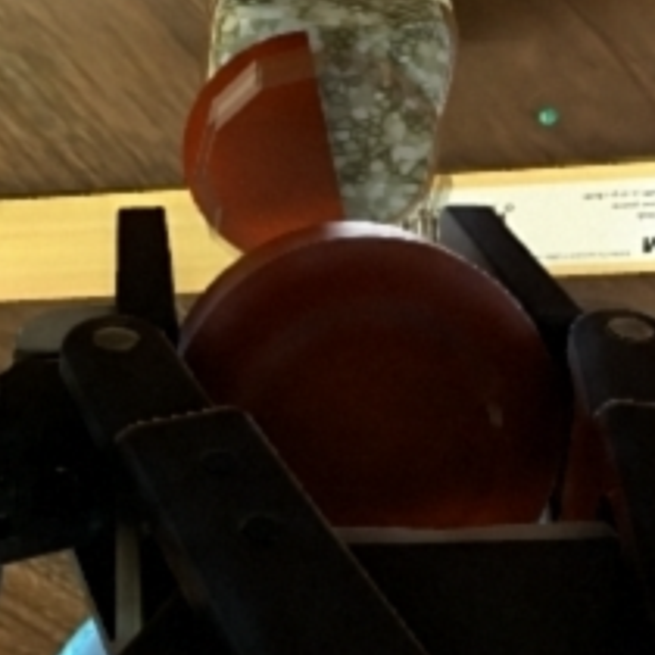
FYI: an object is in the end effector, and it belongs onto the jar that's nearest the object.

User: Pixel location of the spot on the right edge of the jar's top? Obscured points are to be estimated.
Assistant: (453, 179)
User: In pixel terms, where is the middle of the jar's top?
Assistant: (321, 184)
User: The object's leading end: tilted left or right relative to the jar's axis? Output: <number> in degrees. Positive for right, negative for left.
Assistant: -10
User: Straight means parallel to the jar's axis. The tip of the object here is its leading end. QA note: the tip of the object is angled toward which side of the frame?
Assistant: Left
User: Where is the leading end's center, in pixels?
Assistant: (344, 405)
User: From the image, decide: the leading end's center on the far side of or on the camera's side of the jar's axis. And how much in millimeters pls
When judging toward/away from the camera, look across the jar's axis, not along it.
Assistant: far side, 6.7 mm
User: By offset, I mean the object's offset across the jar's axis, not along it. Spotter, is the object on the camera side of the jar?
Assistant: No
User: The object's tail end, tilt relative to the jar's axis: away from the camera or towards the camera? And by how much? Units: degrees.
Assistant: towards, 21 degrees
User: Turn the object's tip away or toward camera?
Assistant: toward
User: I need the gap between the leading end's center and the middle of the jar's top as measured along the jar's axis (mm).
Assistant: 43.4 mm
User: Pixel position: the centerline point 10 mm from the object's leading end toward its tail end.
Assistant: (363, 432)
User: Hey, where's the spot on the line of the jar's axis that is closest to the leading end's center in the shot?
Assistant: (328, 359)
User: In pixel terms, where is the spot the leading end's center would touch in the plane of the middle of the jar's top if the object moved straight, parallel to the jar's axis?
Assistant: (334, 222)
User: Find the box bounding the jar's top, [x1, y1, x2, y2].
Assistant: [196, 67, 452, 291]
